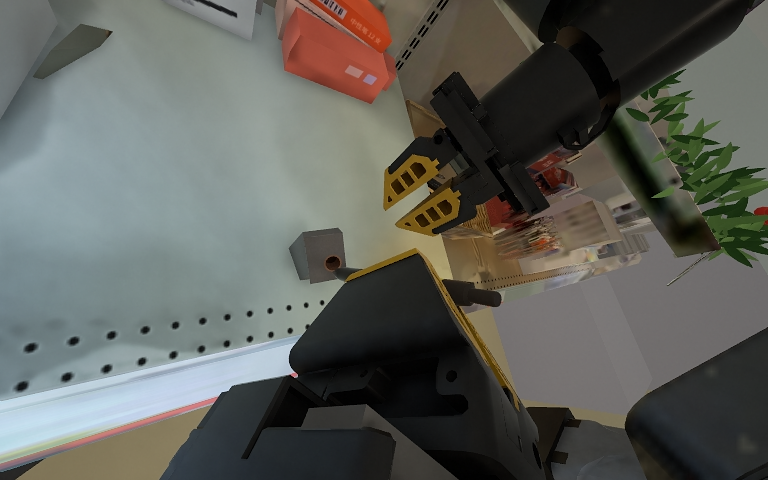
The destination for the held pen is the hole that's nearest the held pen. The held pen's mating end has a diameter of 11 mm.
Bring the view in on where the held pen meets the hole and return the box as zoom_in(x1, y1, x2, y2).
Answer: zoom_in(280, 240, 380, 340)
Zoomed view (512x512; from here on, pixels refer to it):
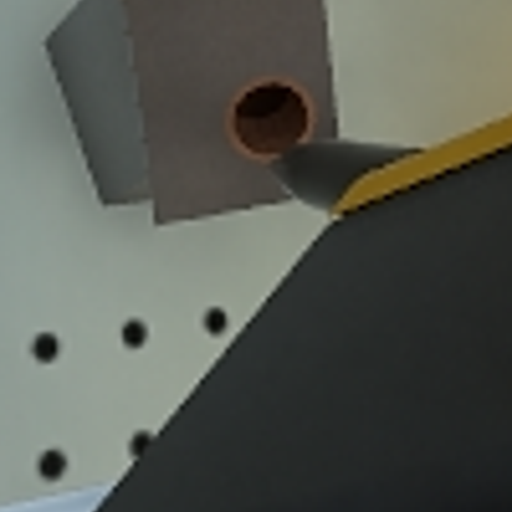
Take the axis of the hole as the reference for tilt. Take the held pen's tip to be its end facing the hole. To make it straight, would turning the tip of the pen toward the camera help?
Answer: Yes
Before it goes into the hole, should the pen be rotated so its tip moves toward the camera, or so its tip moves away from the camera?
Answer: It should be rotated so its tip moves toward the camera.
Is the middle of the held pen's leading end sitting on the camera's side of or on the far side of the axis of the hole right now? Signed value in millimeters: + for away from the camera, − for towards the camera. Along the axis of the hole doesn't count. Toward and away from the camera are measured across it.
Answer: 1.4
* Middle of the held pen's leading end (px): (277, 166)
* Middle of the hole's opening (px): (271, 119)
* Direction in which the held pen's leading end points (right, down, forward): [-0.59, 0.04, 0.81]
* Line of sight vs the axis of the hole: 19 deg
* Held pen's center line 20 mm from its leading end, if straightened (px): (295, 211)
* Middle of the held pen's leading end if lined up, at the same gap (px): (286, 153)
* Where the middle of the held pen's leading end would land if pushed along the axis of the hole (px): (262, 131)
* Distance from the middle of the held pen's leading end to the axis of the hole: 2.6 mm
